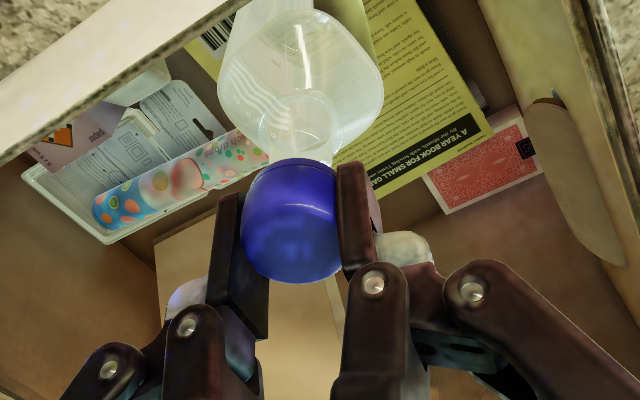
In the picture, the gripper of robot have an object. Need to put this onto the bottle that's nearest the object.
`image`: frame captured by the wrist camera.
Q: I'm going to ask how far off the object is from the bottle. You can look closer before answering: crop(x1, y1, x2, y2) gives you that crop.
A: crop(140, 0, 480, 340)
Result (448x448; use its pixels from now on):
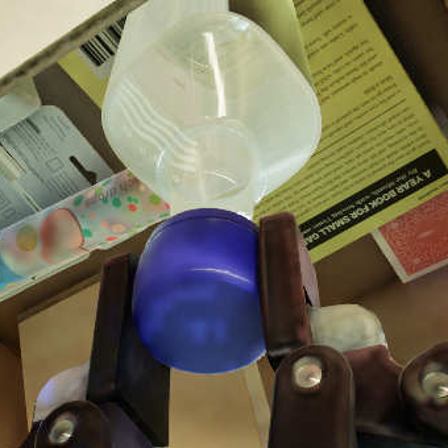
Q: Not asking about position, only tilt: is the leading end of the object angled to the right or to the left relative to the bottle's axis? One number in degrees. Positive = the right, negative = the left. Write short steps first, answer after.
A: Leading end at x=209, y=259
20 mm back along its center line: x=206, y=322
If it were straight, that would be at x=208, y=324
The difference has a component of 2.1 px to the left
At about 5.09 px/mm, that's 2.1 / 5.09 = 0.4 mm
Its back end leans asin(0.4 / 20) = 1° that way, so its leading end points to the right
Answer: +1
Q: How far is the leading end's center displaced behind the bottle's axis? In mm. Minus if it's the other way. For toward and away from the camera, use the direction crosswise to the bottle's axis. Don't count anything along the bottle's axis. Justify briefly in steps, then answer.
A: Leading end at x=209, y=259, bottle at x=211, y=213
Gap along the axis ≈ 36.2 mm
Pushed straight on, it lands at x=211, y=171
Its miss has a component of 42.6 px toward the viewer
Scale that way ≈ 3.12 px/mm
Offset = 42.6 / 3.12 = 13.7 mm
Answer: -13.7
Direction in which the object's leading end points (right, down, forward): [0.00, -0.63, 0.78]
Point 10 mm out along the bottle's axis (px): x=211, y=236
